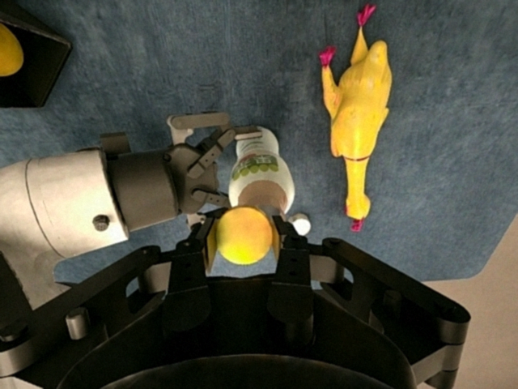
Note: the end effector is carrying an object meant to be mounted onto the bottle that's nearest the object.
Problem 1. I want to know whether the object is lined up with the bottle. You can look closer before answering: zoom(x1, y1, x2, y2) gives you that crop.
zoom(160, 170, 290, 300)
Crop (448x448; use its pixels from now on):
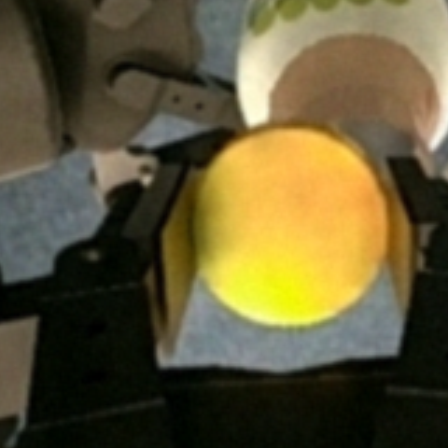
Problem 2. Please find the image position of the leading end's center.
(291, 209)
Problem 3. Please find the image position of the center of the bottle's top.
(360, 177)
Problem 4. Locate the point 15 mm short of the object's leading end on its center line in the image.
(289, 224)
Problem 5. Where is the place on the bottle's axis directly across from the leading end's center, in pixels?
(364, 203)
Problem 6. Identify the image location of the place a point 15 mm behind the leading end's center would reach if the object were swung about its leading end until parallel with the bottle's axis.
(291, 256)
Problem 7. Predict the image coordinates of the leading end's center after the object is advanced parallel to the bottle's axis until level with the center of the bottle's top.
(291, 183)
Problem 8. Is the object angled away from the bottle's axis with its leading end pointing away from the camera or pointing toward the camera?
Away
